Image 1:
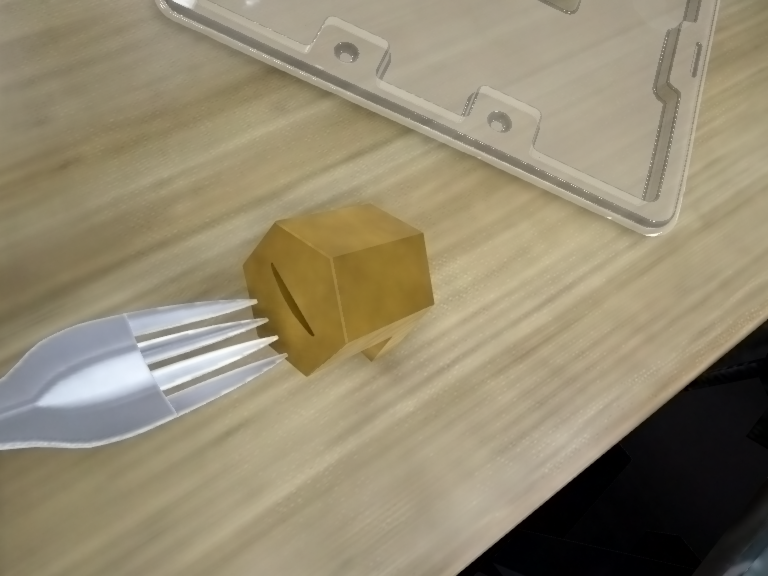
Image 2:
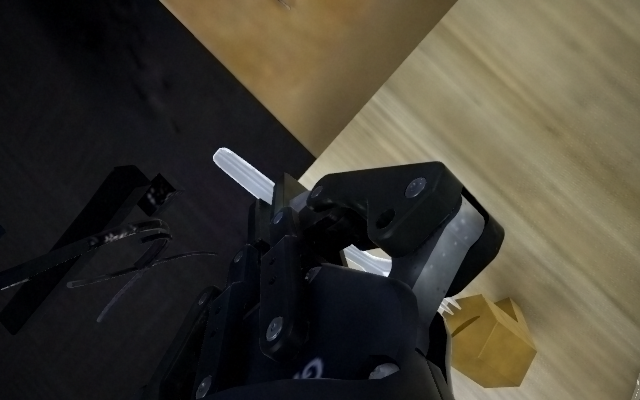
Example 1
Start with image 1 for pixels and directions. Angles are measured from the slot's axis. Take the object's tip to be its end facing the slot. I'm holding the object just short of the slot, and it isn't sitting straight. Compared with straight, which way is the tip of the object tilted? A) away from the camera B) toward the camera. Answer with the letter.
A
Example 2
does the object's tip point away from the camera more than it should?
yes
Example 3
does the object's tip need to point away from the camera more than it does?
no
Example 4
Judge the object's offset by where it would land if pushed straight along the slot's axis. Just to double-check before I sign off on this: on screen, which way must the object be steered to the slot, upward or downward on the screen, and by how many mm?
Upward, 5.2 mm
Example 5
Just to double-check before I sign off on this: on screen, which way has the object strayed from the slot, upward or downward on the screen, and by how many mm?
Downward, 5.2 mm
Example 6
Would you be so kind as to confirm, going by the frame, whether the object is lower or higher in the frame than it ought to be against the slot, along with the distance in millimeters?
Lower, 5.2 mm
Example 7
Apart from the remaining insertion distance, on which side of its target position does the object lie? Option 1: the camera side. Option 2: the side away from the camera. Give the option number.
2
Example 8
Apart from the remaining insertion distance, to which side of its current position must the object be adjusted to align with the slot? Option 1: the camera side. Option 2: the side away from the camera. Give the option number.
1
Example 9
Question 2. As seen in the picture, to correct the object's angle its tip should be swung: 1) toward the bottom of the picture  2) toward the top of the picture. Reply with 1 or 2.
2
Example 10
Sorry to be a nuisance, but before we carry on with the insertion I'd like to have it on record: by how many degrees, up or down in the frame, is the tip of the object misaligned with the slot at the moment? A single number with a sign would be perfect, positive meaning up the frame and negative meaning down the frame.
-2°
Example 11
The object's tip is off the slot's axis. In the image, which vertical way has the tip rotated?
Down
